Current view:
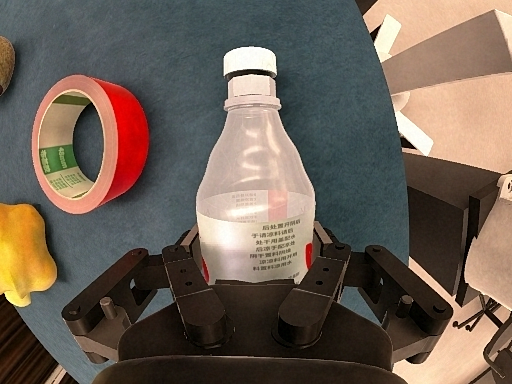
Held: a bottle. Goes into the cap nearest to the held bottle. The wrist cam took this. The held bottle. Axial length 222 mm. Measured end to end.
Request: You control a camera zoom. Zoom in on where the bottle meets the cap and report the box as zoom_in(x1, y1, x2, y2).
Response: zoom_in(190, 0, 400, 210)
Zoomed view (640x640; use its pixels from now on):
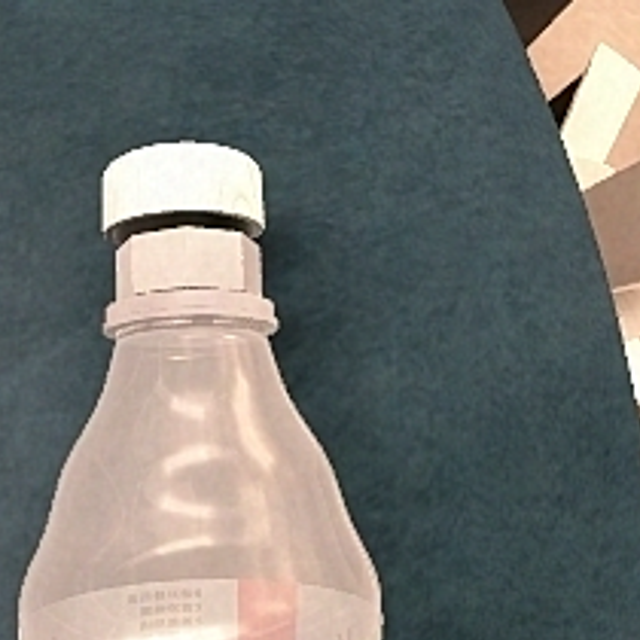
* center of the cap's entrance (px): (183, 232)
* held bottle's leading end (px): (187, 247)
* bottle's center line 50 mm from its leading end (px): (195, 513)
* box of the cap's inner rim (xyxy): [112, 212, 253, 248]
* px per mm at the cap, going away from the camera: 1.3
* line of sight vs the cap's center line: 75 degrees
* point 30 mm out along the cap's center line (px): (188, 378)
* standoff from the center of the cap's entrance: 5 mm
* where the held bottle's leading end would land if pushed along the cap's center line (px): (186, 220)
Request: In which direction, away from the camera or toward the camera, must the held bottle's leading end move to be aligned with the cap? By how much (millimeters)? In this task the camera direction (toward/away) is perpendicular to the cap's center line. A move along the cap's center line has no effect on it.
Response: Can't tell exactly from this view: probably between 4 mm away and 14 mm away. I'd look again from closer, or from another side.
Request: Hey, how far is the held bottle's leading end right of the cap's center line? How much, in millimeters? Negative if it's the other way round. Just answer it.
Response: 1
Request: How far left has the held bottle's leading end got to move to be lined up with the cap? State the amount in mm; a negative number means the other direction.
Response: 1
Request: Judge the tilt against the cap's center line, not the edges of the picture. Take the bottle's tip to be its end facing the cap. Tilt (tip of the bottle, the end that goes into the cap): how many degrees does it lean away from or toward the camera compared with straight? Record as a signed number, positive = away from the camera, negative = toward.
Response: 2°
